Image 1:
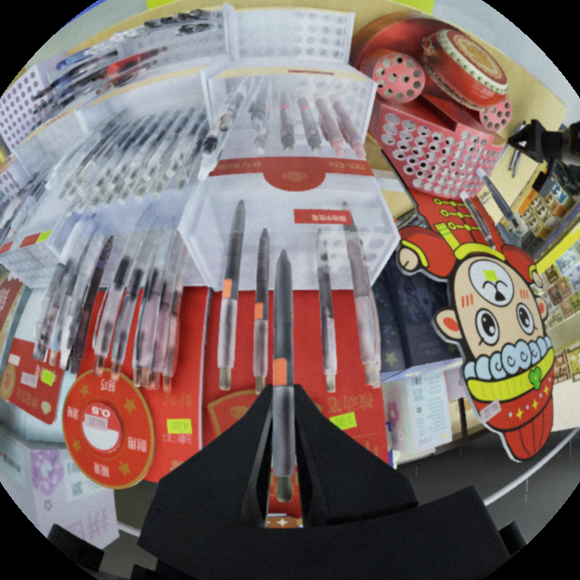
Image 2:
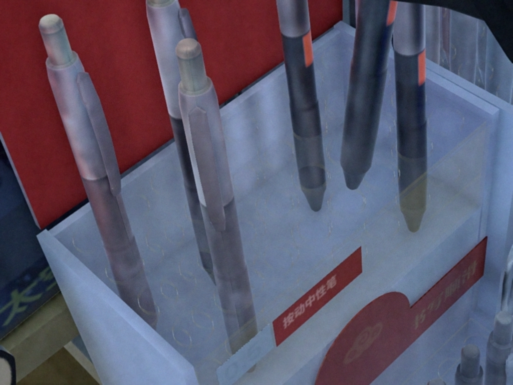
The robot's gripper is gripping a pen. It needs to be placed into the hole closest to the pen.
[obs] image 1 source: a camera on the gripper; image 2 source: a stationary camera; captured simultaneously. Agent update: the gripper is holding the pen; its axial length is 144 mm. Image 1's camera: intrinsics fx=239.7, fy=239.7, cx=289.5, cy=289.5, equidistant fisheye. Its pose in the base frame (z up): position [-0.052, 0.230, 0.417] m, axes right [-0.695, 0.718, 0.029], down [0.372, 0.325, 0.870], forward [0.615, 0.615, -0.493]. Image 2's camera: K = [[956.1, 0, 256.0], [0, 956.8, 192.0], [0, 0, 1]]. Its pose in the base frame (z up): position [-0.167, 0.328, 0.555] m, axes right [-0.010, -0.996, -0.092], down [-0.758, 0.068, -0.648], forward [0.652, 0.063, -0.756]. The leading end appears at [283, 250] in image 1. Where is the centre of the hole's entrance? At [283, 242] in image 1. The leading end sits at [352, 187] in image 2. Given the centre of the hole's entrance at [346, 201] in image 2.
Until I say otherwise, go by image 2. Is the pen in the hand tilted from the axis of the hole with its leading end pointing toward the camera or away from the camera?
Away
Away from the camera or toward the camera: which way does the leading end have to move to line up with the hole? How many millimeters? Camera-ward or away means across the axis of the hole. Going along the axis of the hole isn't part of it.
1.6 mm away
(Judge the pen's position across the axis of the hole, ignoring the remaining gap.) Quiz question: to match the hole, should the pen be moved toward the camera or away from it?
Away from it
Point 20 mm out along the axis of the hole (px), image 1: [284, 265]
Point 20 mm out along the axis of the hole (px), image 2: [345, 161]
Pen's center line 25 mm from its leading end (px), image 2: [359, 138]
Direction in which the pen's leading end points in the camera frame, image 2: [0.00, 0.59, 0.81]
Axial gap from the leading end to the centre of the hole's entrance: 9.1 mm
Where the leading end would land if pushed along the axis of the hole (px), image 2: [352, 204]
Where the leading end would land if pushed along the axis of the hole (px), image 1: [283, 240]
